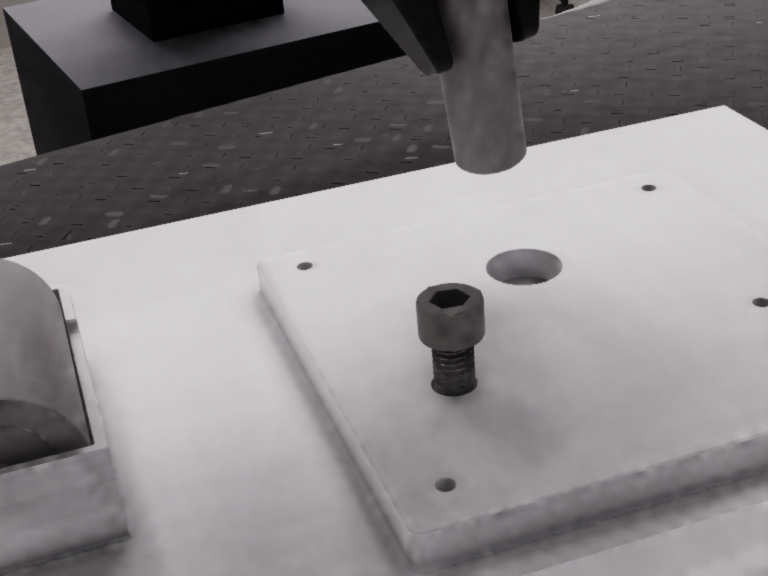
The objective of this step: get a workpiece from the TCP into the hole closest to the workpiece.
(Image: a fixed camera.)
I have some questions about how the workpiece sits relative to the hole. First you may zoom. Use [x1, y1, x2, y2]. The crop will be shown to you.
[320, 0, 710, 390]
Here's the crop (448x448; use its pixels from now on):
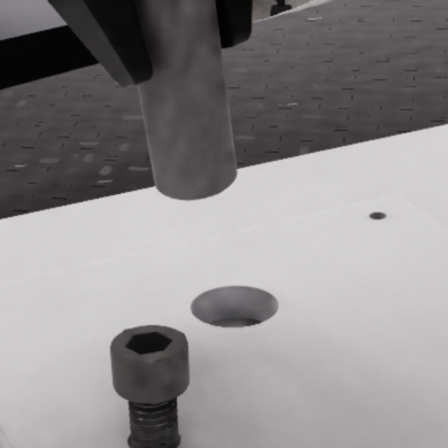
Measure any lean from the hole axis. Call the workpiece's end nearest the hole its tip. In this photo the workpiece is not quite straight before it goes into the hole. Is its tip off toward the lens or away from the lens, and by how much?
Away from the lens, 9°
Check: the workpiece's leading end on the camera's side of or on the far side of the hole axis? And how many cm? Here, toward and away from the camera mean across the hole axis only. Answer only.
far side, 0.5 cm
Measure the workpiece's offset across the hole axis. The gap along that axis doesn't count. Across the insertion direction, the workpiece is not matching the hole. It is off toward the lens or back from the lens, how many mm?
Back from the lens, 5 mm.
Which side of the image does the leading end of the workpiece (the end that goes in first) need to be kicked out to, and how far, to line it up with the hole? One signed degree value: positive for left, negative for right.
5°
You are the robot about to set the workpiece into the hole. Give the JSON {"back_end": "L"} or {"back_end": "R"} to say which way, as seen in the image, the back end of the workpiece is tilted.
{"back_end": "L"}
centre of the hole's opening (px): (234, 305)
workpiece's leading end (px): (196, 178)
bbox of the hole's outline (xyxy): [191, 285, 278, 326]
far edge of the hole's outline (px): (233, 285)
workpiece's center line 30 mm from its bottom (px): (174, 39)
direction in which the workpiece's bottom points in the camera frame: [0.18, 0.77, 0.61]
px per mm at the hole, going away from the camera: 2.4
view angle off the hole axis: 62°
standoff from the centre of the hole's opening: 2.5 cm
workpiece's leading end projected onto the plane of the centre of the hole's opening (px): (200, 294)
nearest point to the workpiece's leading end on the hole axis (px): (231, 188)
